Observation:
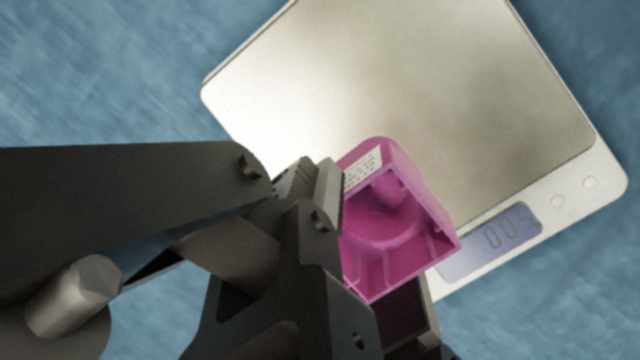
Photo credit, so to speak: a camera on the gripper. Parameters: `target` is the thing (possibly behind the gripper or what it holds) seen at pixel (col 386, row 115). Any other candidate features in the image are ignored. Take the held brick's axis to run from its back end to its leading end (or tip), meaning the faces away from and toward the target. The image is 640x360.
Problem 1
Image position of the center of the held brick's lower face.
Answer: [340, 205]

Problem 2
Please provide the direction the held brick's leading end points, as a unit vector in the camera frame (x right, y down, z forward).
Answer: [0.08, -0.40, 0.91]

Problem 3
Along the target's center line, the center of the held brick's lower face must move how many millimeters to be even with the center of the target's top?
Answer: Can't tell exactly when looking along the axis: probably 0 to 8 mm. A side view would settle it.

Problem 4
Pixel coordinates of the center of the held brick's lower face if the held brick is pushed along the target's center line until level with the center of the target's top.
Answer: [341, 200]

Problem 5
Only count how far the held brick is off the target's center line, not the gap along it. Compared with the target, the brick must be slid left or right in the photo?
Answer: Right

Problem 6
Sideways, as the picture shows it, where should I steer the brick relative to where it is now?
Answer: Further right

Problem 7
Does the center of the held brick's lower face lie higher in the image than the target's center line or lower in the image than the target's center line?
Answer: lower

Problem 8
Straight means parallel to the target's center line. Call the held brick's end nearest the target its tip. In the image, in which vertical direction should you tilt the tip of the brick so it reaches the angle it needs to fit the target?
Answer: Down

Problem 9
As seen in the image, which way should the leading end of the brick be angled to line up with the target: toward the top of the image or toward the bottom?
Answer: bottom

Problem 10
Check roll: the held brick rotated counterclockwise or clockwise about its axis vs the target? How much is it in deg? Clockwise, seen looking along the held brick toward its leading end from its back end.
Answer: counterclockwise, 1°
